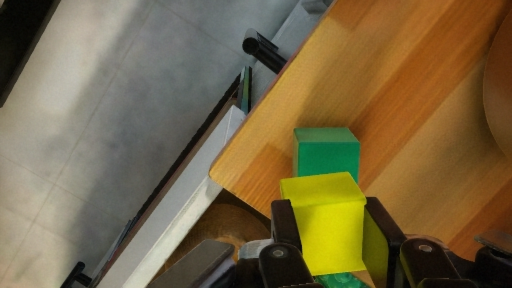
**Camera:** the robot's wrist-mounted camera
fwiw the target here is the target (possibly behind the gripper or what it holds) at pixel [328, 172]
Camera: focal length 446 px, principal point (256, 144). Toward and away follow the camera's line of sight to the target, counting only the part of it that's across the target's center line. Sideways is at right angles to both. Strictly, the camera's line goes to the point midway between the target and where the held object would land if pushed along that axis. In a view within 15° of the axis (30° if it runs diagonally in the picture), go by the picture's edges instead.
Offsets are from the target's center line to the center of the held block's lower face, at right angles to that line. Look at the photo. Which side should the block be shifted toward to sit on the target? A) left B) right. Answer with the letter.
B

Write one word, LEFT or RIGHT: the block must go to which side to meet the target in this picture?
RIGHT

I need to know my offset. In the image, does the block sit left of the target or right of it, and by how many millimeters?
Left of it, 10.8 mm

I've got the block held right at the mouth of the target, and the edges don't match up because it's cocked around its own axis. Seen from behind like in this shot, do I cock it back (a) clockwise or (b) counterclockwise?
a

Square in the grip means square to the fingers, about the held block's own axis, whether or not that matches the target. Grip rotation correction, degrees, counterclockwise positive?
-5°

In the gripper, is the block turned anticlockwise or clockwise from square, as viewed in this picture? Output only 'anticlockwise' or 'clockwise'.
anticlockwise

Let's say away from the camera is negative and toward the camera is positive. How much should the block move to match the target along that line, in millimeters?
+2.2 mm
